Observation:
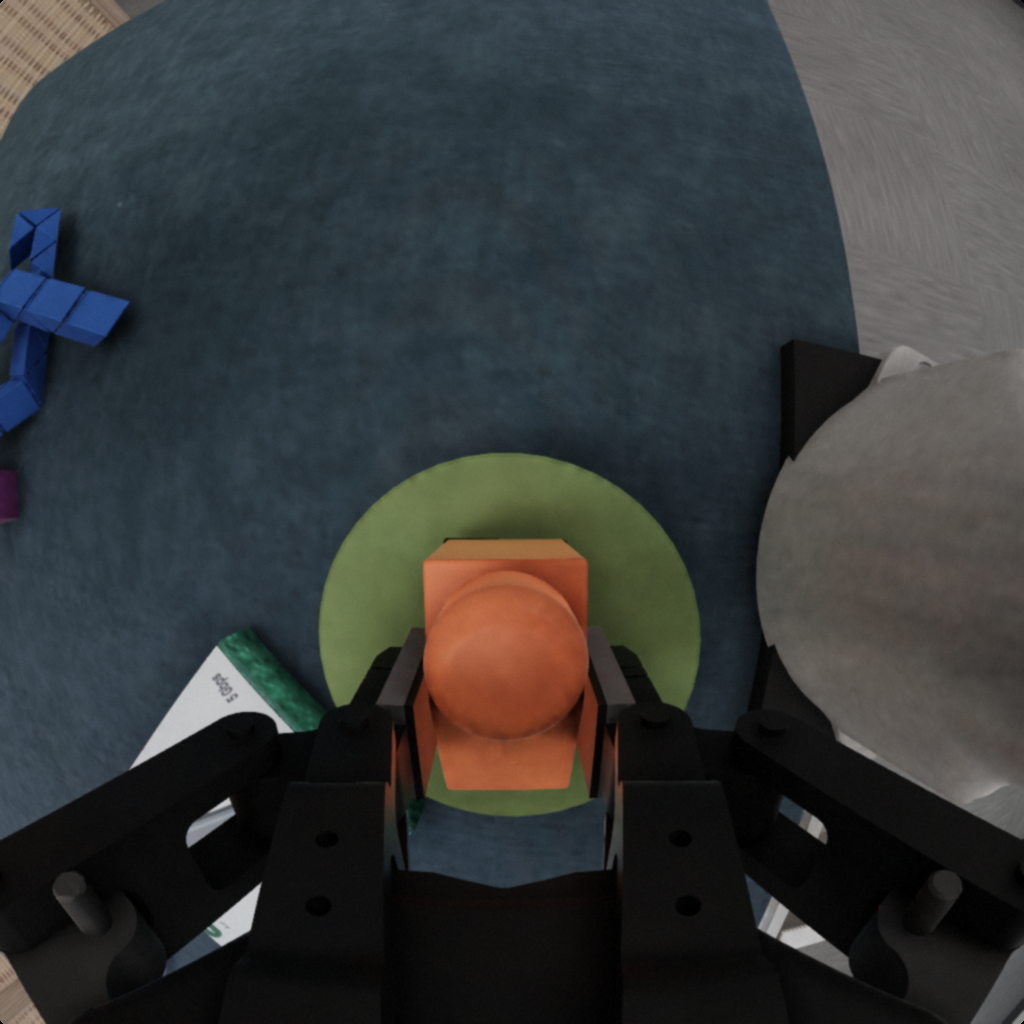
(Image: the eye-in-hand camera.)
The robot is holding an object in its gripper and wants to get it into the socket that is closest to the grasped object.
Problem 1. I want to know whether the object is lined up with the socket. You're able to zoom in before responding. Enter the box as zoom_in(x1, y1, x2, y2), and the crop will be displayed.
zoom_in(320, 410, 700, 790)
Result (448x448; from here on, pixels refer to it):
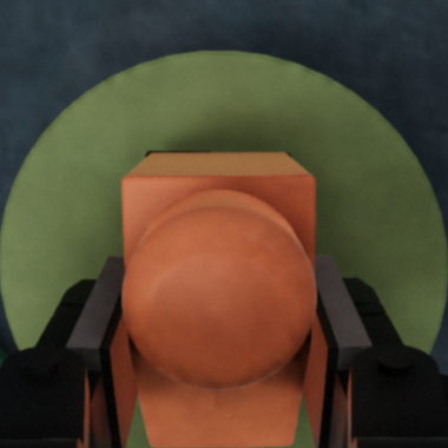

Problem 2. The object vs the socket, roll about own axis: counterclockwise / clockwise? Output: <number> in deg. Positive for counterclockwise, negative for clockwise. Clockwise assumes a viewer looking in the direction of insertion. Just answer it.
1

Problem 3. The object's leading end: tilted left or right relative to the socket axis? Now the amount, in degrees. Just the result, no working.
3 degrees left

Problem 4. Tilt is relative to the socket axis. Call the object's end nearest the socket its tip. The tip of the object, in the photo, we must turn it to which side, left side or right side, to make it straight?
right

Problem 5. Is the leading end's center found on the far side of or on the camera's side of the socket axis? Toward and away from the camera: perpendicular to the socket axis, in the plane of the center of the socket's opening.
camera's side
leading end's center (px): (220, 289)
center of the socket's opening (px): (217, 289)
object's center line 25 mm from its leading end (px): (219, 332)
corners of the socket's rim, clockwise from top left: (145, 150), (291, 151), (284, 410), (152, 406)
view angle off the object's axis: 19 degrees
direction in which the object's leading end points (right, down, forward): [0.00, -0.05, 1.00]
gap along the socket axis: 4.1 mm
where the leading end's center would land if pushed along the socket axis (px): (221, 284)
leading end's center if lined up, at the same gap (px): (216, 295)
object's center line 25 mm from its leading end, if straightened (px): (211, 330)
